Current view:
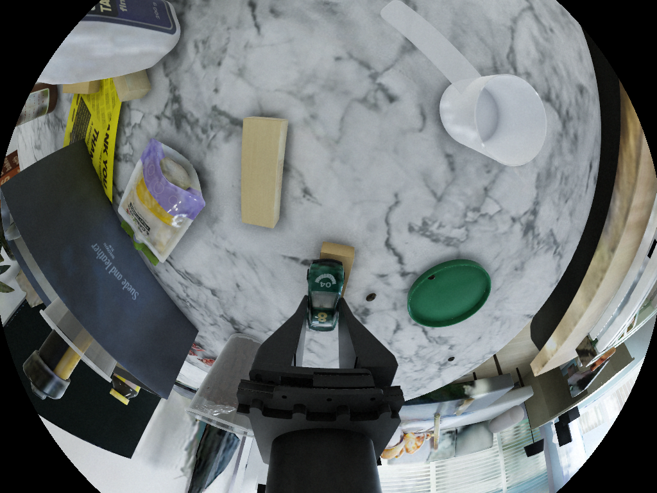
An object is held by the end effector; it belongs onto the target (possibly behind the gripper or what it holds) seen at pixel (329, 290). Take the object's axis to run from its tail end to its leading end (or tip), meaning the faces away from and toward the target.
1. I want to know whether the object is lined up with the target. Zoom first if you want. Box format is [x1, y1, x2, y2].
[260, 190, 410, 340]
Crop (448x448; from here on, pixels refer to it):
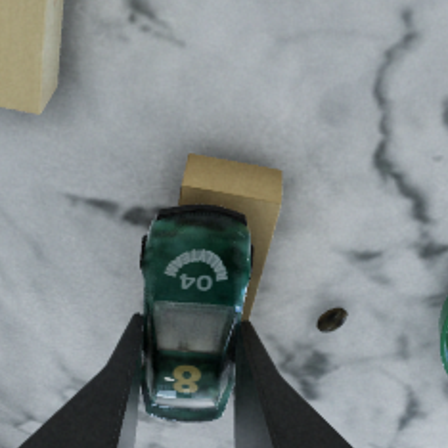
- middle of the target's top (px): (208, 299)
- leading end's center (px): (191, 297)
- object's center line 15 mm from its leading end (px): (191, 337)
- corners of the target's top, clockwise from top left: (179, 183), (283, 202), (230, 386), (150, 372)
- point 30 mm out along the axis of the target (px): (196, 384)
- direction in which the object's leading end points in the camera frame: [-0.01, -0.54, 0.84]
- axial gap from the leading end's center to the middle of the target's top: 3.6 mm
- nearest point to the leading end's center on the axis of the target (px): (207, 308)
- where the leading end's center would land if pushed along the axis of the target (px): (193, 288)
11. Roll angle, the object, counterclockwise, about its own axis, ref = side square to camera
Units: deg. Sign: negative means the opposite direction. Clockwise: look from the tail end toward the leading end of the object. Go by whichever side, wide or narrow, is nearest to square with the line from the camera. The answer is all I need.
-3
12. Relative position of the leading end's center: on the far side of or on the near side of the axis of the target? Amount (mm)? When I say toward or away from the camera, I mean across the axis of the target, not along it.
near side, 3.3 mm
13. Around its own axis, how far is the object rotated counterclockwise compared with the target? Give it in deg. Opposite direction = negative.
4
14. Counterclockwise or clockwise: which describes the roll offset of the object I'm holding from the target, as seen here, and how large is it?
Counterclockwise, 4°.
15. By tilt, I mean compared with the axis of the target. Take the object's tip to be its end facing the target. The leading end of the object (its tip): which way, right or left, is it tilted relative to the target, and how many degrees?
Left, 6°
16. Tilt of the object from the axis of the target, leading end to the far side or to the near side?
far side
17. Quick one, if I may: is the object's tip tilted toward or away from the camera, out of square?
Away
